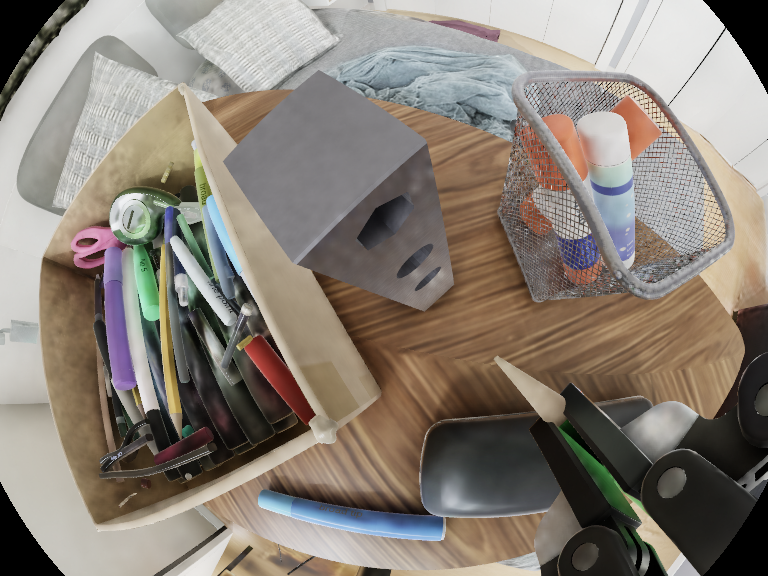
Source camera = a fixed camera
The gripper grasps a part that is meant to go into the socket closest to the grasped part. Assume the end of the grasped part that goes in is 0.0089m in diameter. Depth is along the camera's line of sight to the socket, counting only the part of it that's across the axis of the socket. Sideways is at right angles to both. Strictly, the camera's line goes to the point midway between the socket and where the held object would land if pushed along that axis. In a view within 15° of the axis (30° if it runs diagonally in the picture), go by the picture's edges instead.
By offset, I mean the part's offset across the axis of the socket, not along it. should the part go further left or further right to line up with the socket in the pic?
further right
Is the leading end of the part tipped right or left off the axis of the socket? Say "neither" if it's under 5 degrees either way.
left
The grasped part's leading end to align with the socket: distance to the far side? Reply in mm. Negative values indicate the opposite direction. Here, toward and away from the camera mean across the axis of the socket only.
1
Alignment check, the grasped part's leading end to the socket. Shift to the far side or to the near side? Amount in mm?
far side, 1 mm
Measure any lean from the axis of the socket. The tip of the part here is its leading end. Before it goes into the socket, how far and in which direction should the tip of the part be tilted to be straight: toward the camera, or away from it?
3° toward the camera
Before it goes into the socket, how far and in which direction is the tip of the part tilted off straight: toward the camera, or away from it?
3° away from the camera
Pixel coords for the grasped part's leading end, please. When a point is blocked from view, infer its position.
(495, 357)
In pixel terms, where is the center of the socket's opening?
(415, 261)
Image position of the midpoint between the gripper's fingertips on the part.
(569, 419)
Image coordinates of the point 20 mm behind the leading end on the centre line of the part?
(549, 404)
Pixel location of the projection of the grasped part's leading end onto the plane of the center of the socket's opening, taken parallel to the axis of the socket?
(411, 264)
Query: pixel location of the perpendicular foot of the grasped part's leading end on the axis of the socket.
(498, 353)
